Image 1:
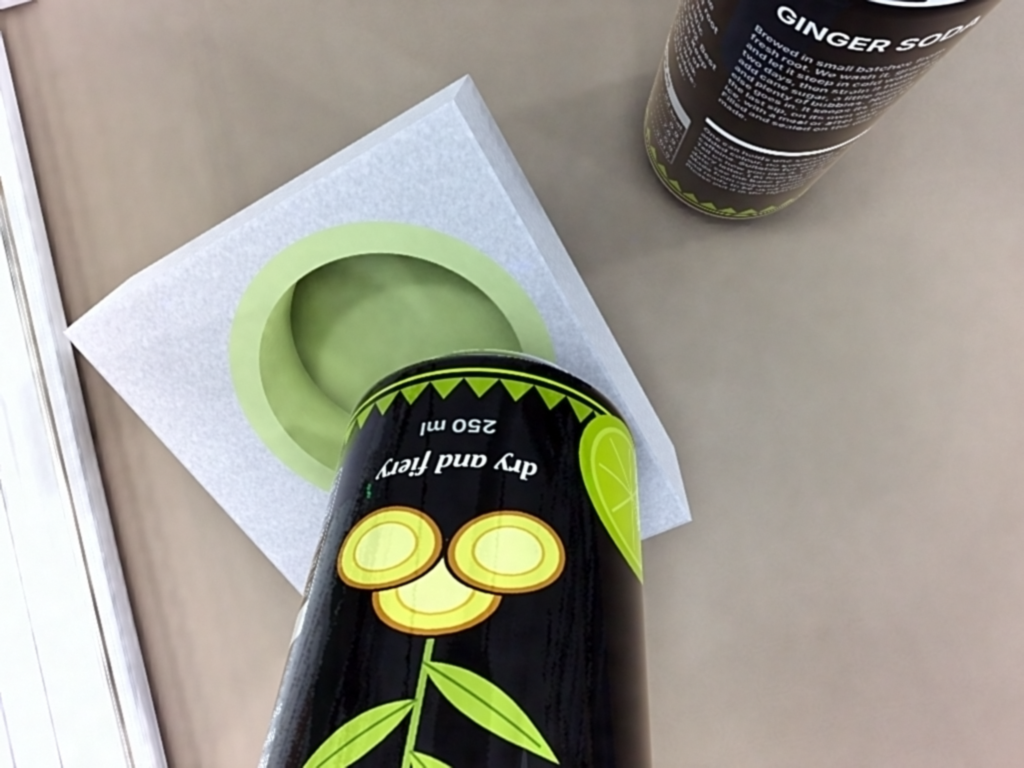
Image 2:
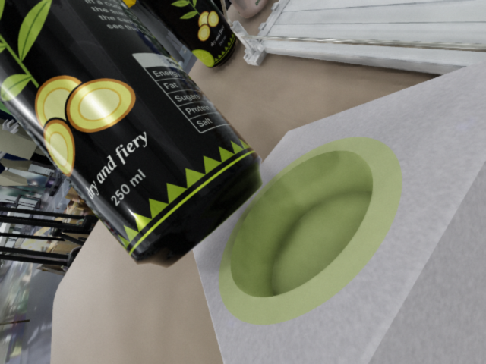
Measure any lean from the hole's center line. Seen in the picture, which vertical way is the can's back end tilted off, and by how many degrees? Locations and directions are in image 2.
Up, 9°
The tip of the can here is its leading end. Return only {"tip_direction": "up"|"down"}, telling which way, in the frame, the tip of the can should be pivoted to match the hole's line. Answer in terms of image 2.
{"tip_direction": "up"}
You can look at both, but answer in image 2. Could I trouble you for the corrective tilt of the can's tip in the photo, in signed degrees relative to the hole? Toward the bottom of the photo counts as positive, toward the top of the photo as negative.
-9°
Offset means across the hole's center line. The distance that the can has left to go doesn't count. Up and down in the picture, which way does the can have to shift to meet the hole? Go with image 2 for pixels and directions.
Up
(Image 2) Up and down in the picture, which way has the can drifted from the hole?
Down
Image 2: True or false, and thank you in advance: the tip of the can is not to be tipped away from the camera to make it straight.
False
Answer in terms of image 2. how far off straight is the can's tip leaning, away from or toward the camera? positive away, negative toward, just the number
-16°
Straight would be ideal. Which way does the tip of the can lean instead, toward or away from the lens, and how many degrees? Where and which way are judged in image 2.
Toward the lens, 16°
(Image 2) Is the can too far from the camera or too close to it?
Too far from the camera, by 12.3 mm.
